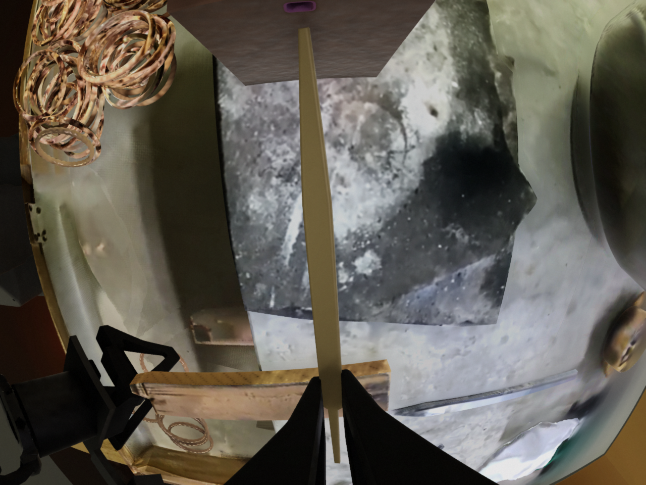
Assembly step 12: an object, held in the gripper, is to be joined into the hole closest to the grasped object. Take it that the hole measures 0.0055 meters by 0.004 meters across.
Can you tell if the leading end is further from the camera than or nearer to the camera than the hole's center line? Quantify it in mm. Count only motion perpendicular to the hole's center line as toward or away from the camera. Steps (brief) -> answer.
Leading end at (304, 28), hole at (299, 6)
Gap along the axis ≈ 1.8 mm
Pushed straight in, it lands at (303, 21)
Its miss has a component of 15.3 px further from the camera
Scale that way ≈ 1.95 px/mm
Offset = 15.3 / 1.95 = 7.8 mm
Answer: 7.8 mm further
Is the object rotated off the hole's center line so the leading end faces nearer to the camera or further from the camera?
nearer
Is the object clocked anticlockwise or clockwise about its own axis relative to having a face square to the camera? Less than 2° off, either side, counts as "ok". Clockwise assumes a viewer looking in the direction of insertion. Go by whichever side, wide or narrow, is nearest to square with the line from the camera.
anticlockwise
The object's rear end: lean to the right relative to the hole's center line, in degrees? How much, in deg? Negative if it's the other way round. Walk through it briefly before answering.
Leading end at (304, 28)
50 mm back along its center line: (319, 233)
If it were straight, that would be at (317, 243)
The difference has a component of 2.7 px to the right
At about 4.15 px/mm, that's 2.7 / 4.15 = 0.7 mm
Its rear end leans asin(0.7 / 50) = 1° that way, so its leading end points to the left
Answer: 1
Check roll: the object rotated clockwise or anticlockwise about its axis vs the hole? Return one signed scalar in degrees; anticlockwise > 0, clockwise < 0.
11
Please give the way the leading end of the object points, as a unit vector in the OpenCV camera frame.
[-0.07, -0.91, -0.40]
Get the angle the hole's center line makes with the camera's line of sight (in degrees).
61
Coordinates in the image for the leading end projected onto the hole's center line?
(300, 13)
